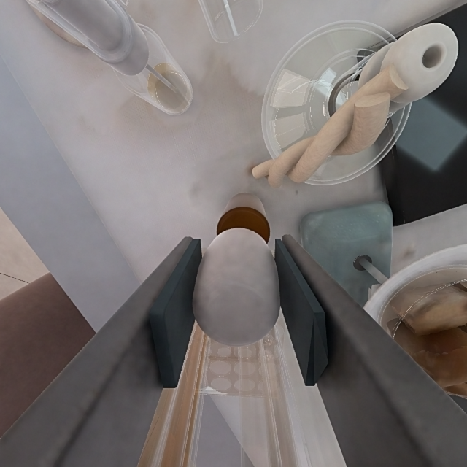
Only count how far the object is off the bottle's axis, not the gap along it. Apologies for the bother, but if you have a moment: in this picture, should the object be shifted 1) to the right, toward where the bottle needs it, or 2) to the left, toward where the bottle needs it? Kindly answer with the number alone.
1
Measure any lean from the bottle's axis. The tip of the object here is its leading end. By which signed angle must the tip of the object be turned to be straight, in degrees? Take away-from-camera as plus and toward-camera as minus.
-8°
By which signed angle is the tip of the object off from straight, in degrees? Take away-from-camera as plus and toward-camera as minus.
+8°
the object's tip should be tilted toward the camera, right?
yes
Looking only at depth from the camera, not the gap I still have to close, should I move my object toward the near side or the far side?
Toward the near side.
